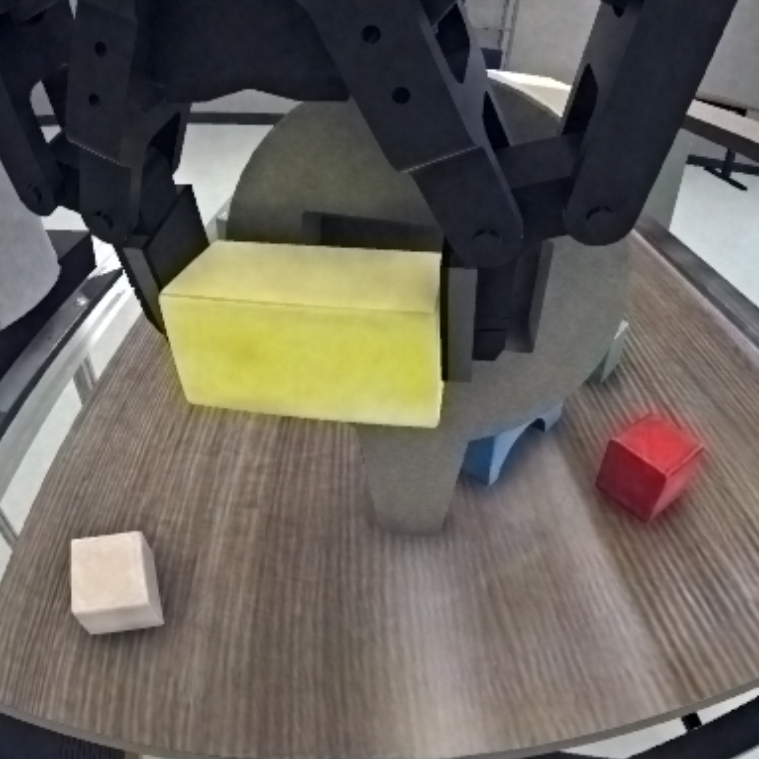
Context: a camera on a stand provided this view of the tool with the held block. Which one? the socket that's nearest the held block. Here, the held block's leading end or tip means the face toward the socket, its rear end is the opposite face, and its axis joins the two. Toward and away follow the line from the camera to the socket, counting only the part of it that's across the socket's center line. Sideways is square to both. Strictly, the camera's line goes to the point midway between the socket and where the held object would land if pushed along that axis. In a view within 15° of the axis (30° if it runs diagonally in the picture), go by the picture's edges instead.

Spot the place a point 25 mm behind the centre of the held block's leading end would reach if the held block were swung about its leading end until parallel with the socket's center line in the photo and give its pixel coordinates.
(302, 354)
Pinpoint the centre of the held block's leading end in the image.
(330, 297)
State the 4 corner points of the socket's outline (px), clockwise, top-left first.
(302, 210), (555, 241), (533, 353), (303, 327)
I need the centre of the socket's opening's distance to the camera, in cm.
14.0 cm
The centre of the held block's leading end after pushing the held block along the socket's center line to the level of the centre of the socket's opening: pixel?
(337, 283)
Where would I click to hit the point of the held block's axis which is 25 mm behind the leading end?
(302, 355)
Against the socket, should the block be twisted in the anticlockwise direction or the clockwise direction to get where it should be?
clockwise
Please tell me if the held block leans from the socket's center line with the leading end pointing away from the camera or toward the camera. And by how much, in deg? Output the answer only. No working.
toward, 1 degree
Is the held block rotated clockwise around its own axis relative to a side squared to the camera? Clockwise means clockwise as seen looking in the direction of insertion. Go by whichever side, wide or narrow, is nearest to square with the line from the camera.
no
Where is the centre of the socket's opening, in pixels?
(421, 286)
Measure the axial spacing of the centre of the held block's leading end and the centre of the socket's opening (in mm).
8 mm
